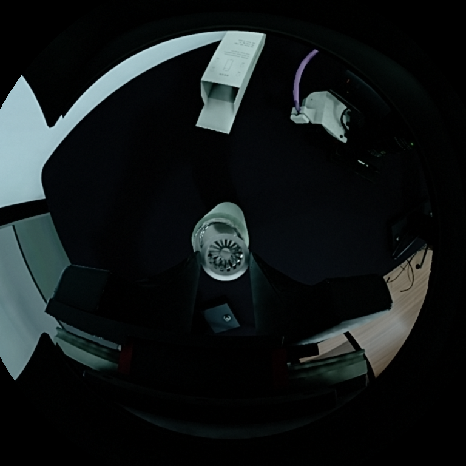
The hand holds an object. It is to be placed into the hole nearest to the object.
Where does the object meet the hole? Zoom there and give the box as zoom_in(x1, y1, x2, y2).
zoom_in(170, 190, 280, 300)
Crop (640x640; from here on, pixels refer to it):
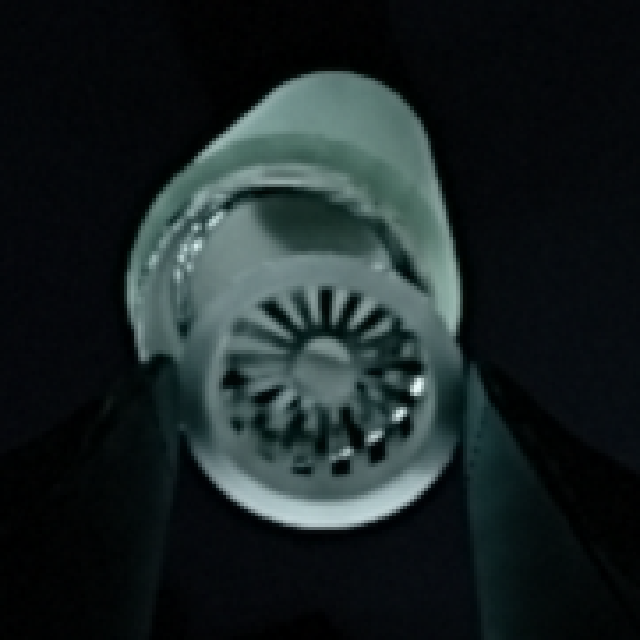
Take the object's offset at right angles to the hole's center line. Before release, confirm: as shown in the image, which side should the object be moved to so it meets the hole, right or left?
Left
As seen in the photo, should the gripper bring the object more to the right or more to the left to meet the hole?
It should bring it more to the left.
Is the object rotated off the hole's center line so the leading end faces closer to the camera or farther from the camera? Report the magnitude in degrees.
farther, 1 deg
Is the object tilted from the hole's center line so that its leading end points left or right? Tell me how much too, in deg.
left, 1 deg
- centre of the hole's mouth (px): [281, 329]
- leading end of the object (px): [325, 359]
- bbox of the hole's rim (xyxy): [140, 187, 425, 459]
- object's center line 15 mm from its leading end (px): [320, 393]
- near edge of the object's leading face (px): [348, 268]
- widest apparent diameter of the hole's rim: 287 px
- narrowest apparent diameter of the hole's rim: 270 px
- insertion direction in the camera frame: [0.02, -0.24, 0.97]
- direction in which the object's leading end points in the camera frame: [0.00, -0.23, 0.97]
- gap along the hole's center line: 7 mm
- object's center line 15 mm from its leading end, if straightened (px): [318, 394]
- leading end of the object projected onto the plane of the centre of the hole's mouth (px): [327, 345]
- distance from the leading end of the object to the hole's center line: 8 mm
